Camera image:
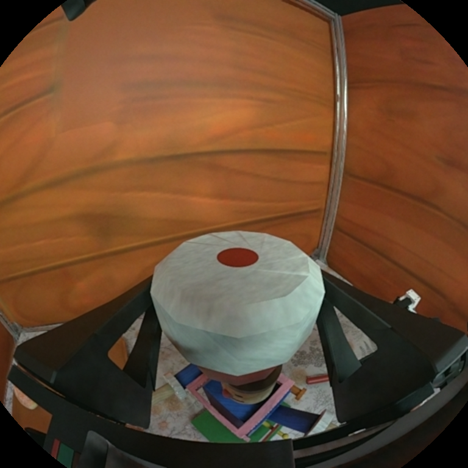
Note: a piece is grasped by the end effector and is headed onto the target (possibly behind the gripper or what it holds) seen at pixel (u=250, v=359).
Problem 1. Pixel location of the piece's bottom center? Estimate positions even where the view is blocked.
(237, 343)
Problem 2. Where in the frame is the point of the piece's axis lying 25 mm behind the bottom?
(237, 315)
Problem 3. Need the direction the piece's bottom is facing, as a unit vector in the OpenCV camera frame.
[0.00, 0.93, 0.37]
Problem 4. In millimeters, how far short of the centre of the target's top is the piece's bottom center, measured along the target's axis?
24.4 mm
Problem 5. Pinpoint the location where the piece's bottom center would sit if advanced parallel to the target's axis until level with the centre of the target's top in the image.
(236, 360)
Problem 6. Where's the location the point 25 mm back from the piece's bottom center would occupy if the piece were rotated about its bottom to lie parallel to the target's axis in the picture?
(237, 319)
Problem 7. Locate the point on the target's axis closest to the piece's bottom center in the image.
(253, 342)
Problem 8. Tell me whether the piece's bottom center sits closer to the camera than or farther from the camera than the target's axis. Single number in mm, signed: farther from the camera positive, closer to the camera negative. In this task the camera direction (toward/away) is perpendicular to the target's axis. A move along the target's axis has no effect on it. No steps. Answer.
-1.2
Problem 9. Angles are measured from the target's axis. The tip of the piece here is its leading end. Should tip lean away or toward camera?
away
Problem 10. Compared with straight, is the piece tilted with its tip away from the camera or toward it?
It's tilted with its tip toward the camera.
